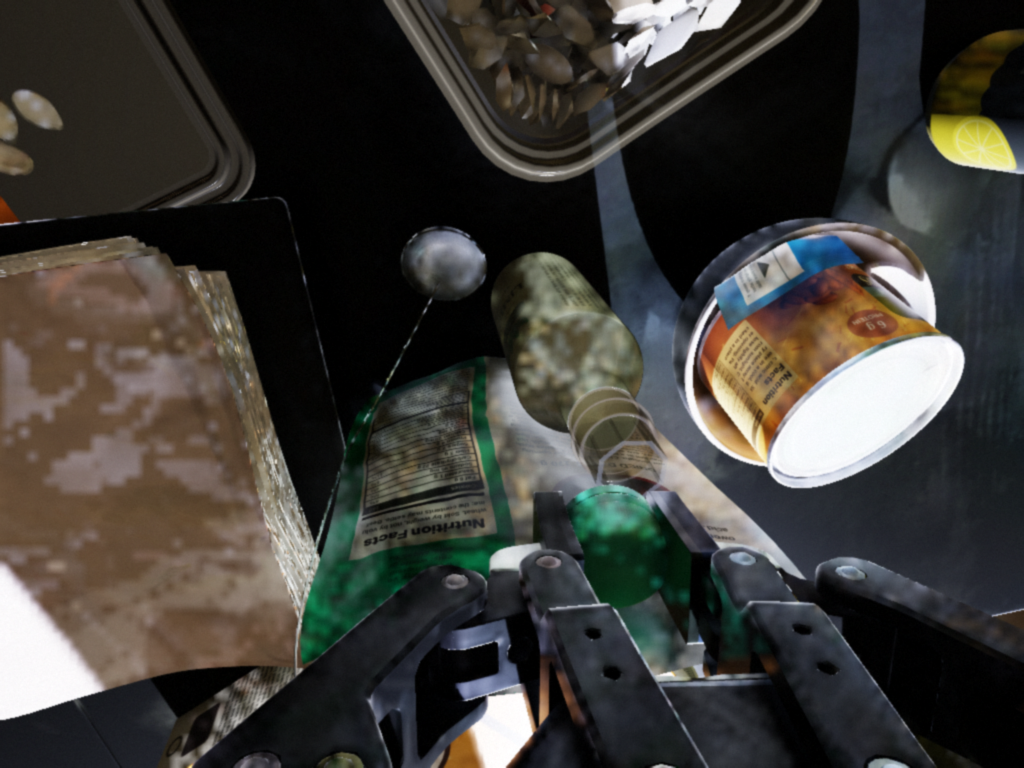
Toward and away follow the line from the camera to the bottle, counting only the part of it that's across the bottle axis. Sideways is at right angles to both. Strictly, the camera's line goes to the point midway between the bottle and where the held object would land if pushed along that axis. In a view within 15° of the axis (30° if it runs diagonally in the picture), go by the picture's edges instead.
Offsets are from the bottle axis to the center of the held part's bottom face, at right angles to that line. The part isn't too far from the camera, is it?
Yes, it is.

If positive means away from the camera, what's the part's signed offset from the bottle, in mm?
+3 mm

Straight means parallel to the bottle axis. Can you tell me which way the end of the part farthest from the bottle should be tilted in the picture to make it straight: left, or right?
Right

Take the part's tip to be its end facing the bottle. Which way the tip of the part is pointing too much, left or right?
It points too much to the right.

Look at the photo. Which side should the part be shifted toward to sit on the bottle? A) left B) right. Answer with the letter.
B
